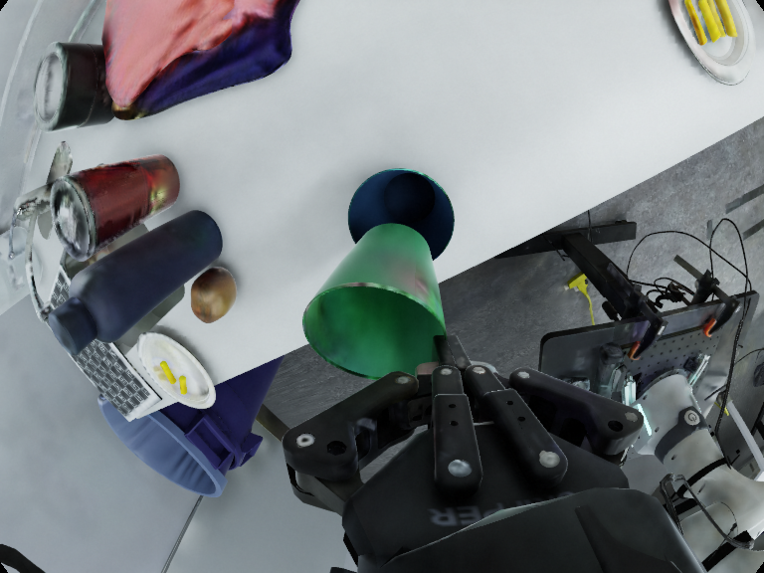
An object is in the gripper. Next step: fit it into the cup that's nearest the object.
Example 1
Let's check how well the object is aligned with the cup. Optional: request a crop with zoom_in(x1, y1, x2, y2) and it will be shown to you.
zoom_in(230, 0, 550, 320)
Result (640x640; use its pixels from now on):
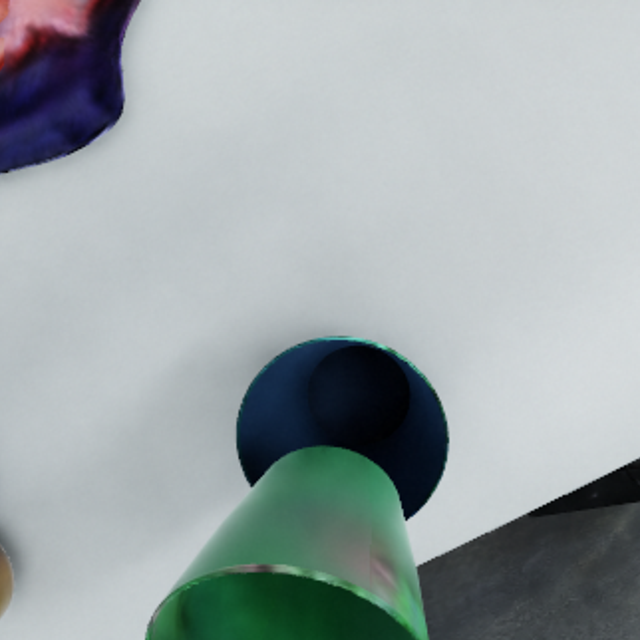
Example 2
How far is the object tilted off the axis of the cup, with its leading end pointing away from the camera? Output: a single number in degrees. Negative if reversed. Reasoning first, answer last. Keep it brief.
If it were straight, the object would be seen about 24° from end-on
It's seen about 36° from end-on
Its tail end leans 36 - 24 = 12° further from the camera, so its leading end points nearer to the camera
=> -12
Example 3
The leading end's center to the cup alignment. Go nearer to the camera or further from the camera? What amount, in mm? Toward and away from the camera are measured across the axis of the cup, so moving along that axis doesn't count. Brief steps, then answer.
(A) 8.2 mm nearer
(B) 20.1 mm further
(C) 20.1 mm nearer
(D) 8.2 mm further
Leading end at (328, 508), cup at (340, 443)
Gap along the axis ≈ 15.0 mm
Pushed straight in, it lands at (332, 493)
Its miss has a component of 50.2 px further from the camera
Scale that way ≈ 2.5 px/mm
Offset = 50.2 / 2.5 = 20.1 mm
=> C
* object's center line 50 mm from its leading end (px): (306, 604)
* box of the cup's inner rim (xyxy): [239, 339, 445, 536]
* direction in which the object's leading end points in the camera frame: [0.16, -0.65, 0.74]
